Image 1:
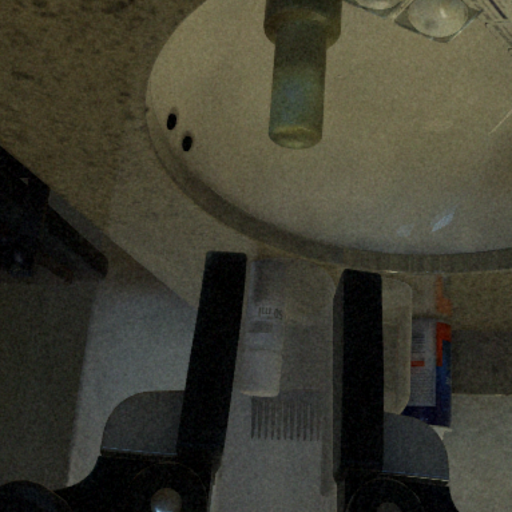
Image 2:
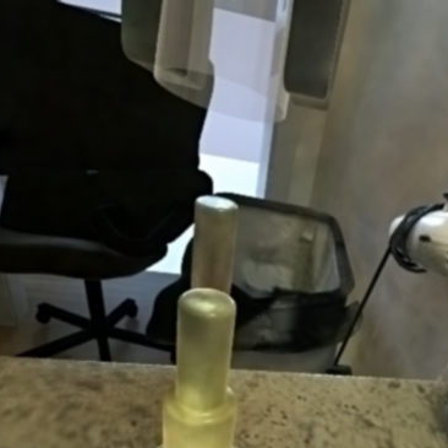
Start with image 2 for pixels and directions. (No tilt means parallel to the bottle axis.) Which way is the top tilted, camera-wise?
Away from the camera.

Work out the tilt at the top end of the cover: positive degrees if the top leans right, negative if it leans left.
+6°

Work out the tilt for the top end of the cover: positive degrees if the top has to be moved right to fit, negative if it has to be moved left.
-6°

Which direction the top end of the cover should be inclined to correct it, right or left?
It should be inclined to the left.

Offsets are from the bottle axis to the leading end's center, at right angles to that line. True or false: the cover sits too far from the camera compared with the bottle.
True

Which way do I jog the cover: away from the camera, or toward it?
toward
